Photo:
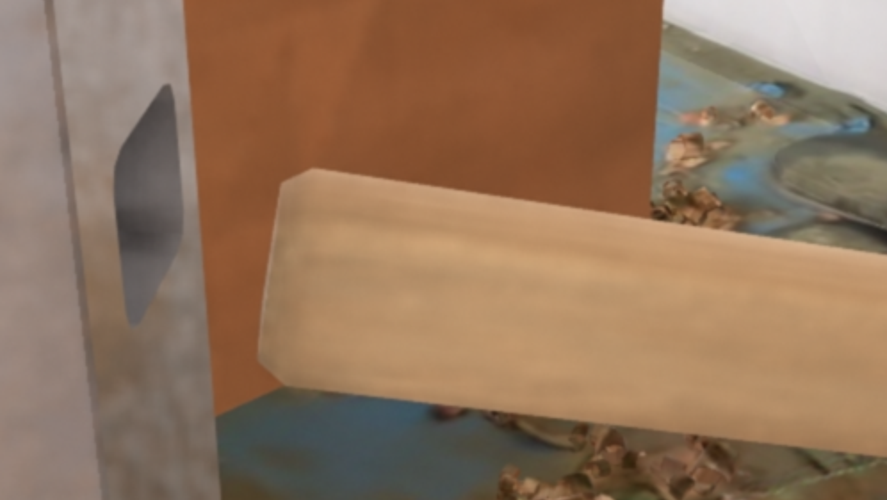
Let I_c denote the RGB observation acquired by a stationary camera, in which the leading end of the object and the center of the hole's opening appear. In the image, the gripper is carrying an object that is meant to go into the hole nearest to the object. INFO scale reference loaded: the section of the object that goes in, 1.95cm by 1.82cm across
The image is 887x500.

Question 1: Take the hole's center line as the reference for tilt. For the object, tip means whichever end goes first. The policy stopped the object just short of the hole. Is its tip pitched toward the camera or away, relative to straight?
Its tip is pitched toward the camera.
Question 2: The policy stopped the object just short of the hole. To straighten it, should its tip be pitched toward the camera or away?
Its tip should be pitched away from the camera.
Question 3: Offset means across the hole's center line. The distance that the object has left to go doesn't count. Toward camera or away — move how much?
8.9 mm toward the camera.
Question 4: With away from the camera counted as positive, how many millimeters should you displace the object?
-8.9 mm
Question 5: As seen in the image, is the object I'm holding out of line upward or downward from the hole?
downward
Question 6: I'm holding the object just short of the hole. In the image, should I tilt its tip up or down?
Down
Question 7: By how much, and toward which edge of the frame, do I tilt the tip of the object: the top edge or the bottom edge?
5° toward the bottom edge
